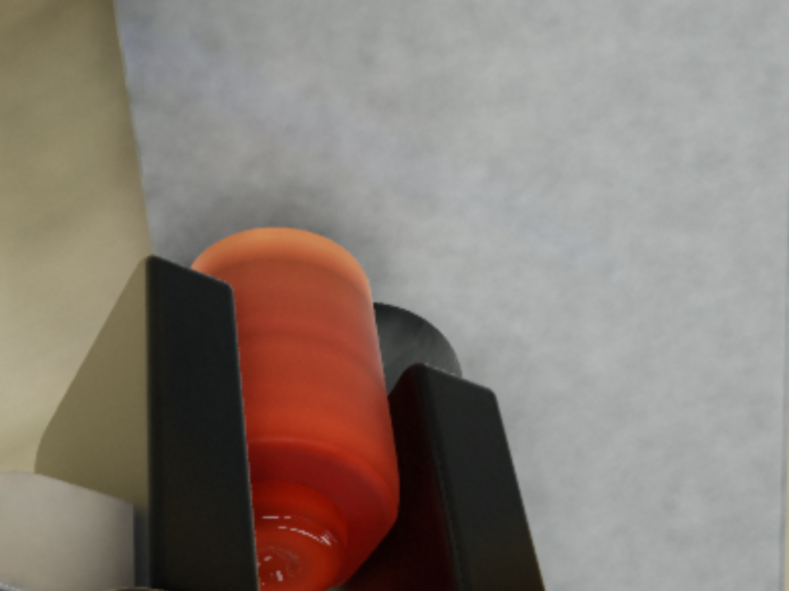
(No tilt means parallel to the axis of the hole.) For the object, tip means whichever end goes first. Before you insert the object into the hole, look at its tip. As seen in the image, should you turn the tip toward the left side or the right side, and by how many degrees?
The left side, 8 degrees

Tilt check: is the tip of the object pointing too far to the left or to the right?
right

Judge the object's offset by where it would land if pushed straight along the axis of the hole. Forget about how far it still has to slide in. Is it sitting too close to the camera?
Yes

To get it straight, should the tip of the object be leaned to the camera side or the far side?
Lean it 12° to the far side.

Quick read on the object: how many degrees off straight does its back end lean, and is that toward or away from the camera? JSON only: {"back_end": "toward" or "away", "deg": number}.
{"back_end": "away", "deg": 12}

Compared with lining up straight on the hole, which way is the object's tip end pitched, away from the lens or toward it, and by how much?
Toward the lens, 12°

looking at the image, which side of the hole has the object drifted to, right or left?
left

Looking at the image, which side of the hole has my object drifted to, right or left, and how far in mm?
Left, 4.7 mm
